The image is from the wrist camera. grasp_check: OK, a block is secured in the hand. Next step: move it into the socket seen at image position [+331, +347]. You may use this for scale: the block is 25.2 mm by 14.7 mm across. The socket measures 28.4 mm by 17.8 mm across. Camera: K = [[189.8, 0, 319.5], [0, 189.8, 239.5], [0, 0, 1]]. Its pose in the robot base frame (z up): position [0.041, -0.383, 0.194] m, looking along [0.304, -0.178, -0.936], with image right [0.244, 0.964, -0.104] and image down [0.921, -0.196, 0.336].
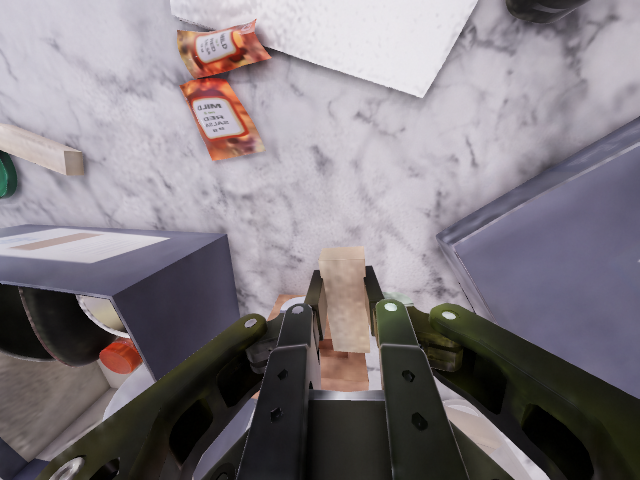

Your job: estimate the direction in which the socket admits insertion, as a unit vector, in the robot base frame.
[0.98, -0.21, 0.00]
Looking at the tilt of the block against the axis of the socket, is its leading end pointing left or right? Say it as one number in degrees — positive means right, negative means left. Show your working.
Leading end at [352, 342]
50 mm back along its center line: [345, 288]
If it were straight, that would be at [354, 283]
The difference has a component of 8.5 px left
At about 1.6 px/mm, that's 8.5 / 1.6 = 5.3 mm
Its tail end leans asin(5.3 / 50) = 6° that way, so its leading end points right
=> 6
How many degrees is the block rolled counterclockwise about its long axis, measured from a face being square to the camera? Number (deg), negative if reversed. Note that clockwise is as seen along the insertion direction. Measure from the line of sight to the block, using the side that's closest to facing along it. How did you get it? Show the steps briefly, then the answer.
Across its leading end, its midline runs from [334, 341] to [369, 343]
Square to the camera, that would run from [334, 343] to [369, 341]
So it's rolled about 7° clockwise
=> -7
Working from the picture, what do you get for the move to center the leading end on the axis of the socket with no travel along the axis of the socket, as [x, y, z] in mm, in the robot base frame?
[-3.3, -15.2, -14.5]
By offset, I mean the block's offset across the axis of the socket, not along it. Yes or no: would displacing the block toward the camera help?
No
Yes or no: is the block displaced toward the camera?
Yes
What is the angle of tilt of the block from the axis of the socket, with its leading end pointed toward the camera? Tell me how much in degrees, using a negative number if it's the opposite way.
-5
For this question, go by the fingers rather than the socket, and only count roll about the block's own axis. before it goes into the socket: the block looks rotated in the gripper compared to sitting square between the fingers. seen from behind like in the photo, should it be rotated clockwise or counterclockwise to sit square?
counterclockwise
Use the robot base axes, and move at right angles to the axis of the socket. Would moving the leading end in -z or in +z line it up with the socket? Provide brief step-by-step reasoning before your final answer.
Move right ≈ -15.7 mm, along [0.21, 0.98, 0.01]
Move away from the camera ≈ 14.4 mm, along [0.00, 0.01, -1.00]
z: -15.7 × 0.01 + 14.4 × -1.0 = -14.6 mm
=> -z
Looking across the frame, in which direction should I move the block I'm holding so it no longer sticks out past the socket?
To the left.
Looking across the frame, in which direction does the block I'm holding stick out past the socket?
To the right.
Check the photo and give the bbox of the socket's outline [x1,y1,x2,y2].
[314, 338, 349, 358]
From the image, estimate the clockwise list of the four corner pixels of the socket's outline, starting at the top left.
[316, 338], [348, 339], [349, 358], [314, 356]
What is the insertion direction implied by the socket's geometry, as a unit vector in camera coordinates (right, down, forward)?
[0.03, 0.94, 0.34]
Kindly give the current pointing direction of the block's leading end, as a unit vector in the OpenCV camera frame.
[0.15, 0.90, 0.41]
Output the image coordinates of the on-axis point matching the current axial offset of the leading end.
[331, 326]
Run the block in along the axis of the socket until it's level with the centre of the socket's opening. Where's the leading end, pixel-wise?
[351, 365]
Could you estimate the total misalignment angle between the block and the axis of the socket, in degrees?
8
